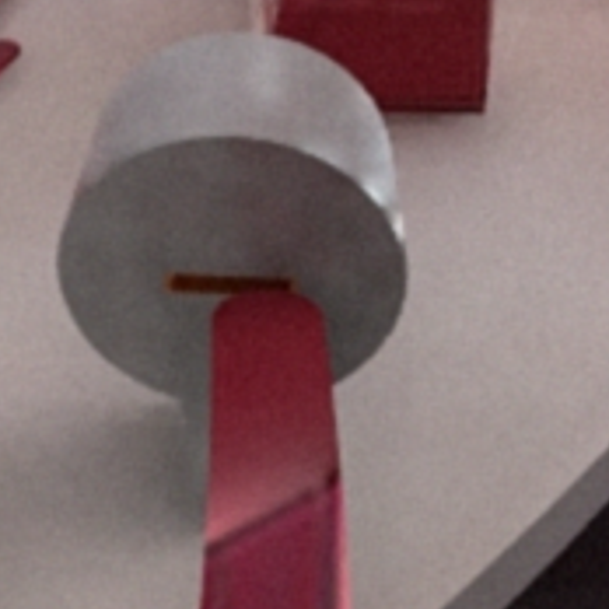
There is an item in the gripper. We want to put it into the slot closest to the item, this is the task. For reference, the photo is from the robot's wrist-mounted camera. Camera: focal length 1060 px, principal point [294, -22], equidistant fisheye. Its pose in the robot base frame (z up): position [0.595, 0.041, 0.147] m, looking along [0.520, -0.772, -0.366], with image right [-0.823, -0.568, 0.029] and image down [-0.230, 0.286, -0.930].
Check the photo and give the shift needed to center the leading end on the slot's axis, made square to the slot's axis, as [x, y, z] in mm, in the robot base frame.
[4.6, 3.2, -0.4]
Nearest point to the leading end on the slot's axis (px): [229, 295]
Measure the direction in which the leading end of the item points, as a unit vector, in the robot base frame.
[0.57, -0.82, 0.01]
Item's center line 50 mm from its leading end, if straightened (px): [259, 584]
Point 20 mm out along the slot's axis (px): [222, 380]
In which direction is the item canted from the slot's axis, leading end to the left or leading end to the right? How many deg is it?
0 deg
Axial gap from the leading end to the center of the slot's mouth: 2.2 mm
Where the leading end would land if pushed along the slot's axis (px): [270, 284]
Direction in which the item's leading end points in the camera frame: [0.00, -0.37, 0.93]
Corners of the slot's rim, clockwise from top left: [170, 273], [291, 278], [290, 296], [171, 291]
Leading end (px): [270, 294]
